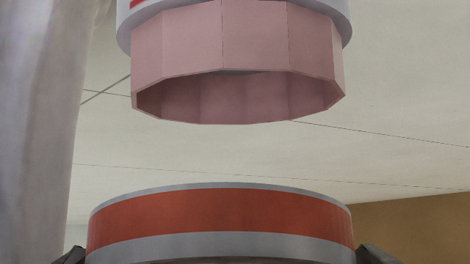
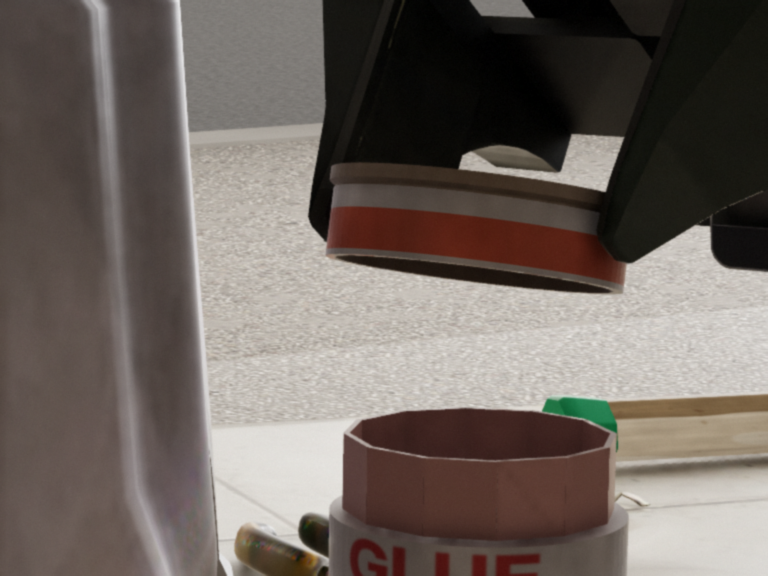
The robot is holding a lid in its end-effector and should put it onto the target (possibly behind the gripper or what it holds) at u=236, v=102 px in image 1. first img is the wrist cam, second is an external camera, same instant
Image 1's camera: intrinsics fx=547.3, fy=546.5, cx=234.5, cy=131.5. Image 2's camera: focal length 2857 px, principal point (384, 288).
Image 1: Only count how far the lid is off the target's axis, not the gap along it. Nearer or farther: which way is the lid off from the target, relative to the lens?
Nearer
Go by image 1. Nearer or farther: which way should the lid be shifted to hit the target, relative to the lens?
Farther
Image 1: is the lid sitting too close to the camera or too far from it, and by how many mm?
too close to the camera, 4.6 mm
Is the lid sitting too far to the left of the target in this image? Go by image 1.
Yes
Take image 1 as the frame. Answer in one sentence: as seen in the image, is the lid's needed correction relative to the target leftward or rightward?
Its needed correction is rightward.
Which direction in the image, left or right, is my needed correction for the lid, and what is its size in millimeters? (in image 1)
Right, 5.3 mm
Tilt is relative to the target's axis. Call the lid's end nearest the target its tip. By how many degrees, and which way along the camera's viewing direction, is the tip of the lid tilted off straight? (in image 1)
13° away from the camera
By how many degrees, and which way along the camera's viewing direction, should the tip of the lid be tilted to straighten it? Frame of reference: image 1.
13° toward the camera
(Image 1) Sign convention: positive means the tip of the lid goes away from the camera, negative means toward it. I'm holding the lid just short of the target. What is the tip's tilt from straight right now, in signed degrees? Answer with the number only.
13
